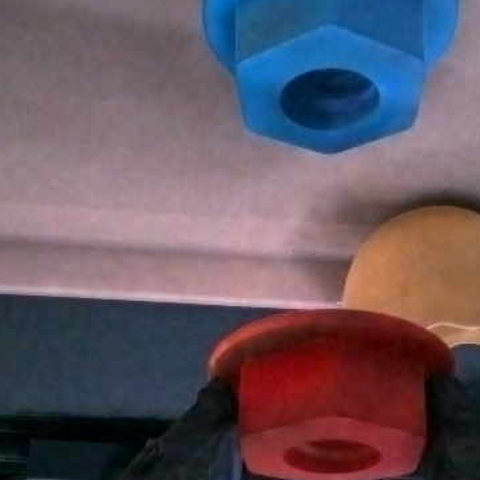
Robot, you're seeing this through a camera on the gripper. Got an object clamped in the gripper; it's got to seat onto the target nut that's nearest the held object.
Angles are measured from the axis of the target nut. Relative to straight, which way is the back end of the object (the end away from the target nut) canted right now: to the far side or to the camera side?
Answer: Camera side

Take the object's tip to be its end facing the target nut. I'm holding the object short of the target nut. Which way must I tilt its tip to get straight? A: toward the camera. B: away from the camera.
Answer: A

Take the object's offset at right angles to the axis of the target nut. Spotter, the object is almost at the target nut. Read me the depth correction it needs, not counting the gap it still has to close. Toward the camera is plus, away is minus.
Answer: +15.2 mm

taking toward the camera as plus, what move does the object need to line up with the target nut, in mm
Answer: +15.2 mm

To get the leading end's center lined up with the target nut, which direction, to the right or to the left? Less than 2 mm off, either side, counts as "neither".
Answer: neither
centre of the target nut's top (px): [329, 101]
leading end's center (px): [331, 369]
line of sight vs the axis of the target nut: 55 degrees
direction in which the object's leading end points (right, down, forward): [0.02, -0.90, 0.44]

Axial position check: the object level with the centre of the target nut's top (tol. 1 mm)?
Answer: no
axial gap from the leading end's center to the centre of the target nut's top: 32.4 mm
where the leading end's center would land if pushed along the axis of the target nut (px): [330, 163]
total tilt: 11 degrees
